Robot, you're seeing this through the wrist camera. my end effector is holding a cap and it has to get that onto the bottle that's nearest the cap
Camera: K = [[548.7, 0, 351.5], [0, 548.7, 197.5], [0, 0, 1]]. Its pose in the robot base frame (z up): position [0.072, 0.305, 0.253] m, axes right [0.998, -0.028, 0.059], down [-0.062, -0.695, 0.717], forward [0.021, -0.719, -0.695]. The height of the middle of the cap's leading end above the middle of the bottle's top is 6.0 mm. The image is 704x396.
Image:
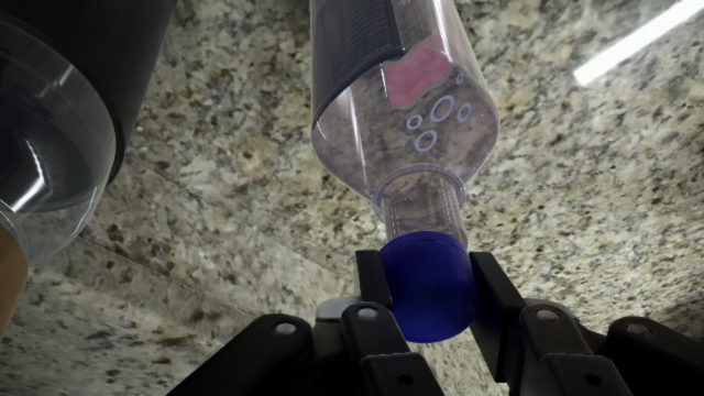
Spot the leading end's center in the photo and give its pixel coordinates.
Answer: [420, 265]

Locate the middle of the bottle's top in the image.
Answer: [428, 248]

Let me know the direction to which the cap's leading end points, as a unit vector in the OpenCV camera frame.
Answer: [-0.03, -0.63, 0.77]

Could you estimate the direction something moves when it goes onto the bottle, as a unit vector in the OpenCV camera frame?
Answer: [-0.06, -0.72, 0.69]

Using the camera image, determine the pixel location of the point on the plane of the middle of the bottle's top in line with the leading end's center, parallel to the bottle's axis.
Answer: [417, 250]

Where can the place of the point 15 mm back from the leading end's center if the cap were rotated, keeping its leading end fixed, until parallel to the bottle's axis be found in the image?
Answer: [428, 307]

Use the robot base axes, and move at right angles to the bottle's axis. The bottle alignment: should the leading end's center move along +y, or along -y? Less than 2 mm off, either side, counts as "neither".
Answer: neither

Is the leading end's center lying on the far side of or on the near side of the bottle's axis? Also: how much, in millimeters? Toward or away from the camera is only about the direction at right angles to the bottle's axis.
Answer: Far side, 0.4 mm

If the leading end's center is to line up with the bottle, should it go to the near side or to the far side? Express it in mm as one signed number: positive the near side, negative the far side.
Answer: +0.4

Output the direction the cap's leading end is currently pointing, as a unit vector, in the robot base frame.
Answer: [0.02, -0.12, -0.99]

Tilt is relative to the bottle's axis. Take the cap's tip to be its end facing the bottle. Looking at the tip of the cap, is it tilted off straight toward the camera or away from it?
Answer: Away

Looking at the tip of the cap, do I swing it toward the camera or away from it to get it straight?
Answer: Toward

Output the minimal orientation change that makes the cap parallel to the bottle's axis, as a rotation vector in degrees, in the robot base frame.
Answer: [7, 1, 0]

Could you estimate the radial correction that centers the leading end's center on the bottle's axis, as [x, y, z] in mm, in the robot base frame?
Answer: [3.2, 1.0, 0.0]

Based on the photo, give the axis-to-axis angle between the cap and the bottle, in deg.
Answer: 6.8°
